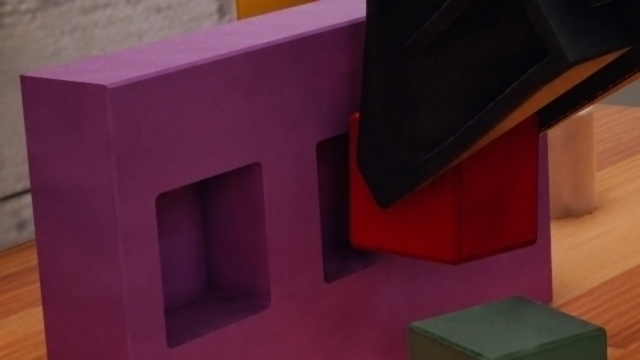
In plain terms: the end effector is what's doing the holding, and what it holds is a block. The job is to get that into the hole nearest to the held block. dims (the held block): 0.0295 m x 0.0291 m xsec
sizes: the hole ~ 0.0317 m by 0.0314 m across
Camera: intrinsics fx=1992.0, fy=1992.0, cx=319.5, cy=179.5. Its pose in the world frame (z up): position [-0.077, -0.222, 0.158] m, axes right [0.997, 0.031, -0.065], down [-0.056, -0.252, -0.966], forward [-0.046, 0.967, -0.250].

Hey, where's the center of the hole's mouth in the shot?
(365, 197)

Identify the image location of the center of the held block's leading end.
(389, 172)

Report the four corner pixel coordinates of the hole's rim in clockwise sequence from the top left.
(315, 142), (405, 112), (412, 249), (324, 285)

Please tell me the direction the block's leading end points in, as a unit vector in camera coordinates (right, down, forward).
[-0.75, -0.11, 0.66]

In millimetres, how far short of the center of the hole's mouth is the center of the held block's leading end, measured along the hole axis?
3.1 mm

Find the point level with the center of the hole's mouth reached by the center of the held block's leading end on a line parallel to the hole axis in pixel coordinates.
(378, 171)

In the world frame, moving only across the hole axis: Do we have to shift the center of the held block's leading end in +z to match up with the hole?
No

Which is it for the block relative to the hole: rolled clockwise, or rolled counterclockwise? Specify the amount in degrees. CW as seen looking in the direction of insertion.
Clockwise, 5°

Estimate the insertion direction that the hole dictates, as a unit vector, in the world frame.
[-0.79, 0.61, 0.00]

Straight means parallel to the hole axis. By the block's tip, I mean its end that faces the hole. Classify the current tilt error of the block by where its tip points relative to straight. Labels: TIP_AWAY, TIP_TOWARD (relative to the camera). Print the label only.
TIP_AWAY

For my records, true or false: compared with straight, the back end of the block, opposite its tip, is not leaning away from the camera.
True

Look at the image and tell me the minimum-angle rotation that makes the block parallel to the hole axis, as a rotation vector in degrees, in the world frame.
[0, 1, 2]

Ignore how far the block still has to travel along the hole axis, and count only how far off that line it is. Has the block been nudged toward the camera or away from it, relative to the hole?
Away from it

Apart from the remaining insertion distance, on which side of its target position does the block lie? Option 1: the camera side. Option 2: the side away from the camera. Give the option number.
2
